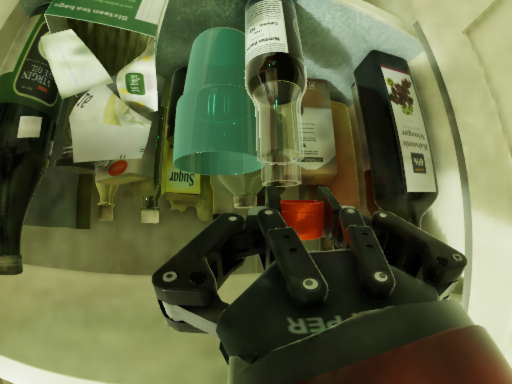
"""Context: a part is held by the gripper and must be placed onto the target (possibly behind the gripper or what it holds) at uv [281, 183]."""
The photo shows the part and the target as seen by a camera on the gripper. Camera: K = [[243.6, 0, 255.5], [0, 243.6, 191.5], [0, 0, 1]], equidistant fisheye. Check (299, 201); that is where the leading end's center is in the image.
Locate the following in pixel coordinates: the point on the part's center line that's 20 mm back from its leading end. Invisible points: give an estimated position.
(299, 231)

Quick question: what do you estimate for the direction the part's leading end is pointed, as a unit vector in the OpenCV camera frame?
[0.00, -1.00, -0.04]

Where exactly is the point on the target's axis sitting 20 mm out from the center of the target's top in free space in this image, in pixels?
(282, 214)

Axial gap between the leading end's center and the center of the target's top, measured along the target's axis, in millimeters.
11.7 mm

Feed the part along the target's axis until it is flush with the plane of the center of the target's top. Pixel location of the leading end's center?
(298, 183)

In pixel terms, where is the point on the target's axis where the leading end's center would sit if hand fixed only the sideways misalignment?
(282, 201)

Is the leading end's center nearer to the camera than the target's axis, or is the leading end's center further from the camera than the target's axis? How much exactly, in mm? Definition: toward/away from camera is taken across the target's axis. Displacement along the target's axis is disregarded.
Unclear from this view: probably between 1.0 mm nearer and 15.0 mm further. I'd look again from closer, or from another side.

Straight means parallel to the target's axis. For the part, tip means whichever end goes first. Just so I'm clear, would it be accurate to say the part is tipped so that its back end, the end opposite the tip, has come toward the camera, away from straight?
No

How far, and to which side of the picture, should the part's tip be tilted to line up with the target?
3° to the left

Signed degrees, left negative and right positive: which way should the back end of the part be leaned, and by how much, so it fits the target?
+3°

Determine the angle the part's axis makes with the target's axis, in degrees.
10°
